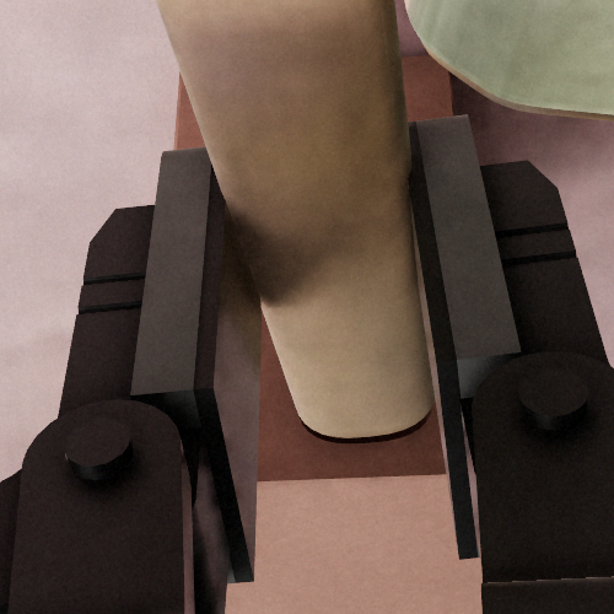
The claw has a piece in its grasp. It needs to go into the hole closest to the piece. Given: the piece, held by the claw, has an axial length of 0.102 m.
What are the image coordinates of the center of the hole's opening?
[364, 398]
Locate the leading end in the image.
[365, 388]
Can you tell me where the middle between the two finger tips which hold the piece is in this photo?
[329, 251]
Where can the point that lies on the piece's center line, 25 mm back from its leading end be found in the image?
[348, 315]
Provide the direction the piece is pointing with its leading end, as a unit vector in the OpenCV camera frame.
[0.12, 0.51, 0.85]
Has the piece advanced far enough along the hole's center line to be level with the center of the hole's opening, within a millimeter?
no
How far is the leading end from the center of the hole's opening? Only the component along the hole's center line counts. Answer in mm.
16.9 mm
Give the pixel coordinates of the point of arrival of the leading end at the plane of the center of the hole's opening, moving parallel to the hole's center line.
[370, 465]
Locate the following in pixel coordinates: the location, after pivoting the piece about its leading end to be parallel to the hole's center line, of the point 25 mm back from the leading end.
[355, 258]
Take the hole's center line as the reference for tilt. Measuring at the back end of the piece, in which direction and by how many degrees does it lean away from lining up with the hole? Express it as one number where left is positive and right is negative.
+3°
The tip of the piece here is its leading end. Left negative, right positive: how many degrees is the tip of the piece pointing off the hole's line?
3°
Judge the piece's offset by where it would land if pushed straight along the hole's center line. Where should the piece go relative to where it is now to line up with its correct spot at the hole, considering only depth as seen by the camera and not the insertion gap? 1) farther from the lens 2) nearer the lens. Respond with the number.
1
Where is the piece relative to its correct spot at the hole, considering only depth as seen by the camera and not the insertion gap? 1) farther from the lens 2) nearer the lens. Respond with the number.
2
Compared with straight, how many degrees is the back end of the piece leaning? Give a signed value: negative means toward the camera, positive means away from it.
-17°
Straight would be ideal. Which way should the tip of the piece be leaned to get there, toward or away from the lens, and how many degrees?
Toward the lens, 17°
